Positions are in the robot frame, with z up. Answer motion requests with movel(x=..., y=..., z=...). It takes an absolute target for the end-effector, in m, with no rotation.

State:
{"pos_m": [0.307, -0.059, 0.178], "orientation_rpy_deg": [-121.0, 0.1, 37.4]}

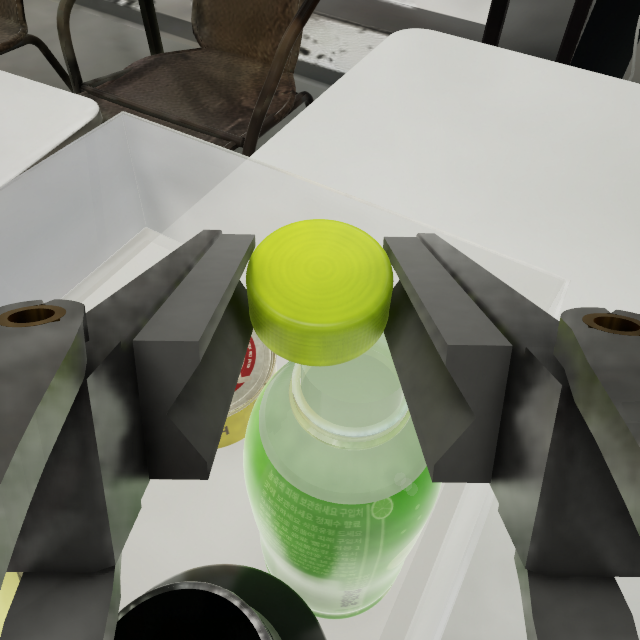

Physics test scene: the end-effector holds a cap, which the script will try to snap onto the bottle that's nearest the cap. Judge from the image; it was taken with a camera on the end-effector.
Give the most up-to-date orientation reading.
[-121.0, 0.1, 37.4]
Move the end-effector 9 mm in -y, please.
movel(x=0.307, y=-0.068, z=0.178)
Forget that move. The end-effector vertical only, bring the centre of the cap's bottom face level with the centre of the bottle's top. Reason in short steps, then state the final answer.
Now at [0.307, -0.059, 0.178]
Move by [0.000, 0.000, -0.011]
x: 0.307 + 0.000 = 0.307
y: -0.059 + 0.000 = -0.059
z: 0.178 - 0.011 = 0.167
=> movel(x=0.307, y=-0.059, z=0.167)
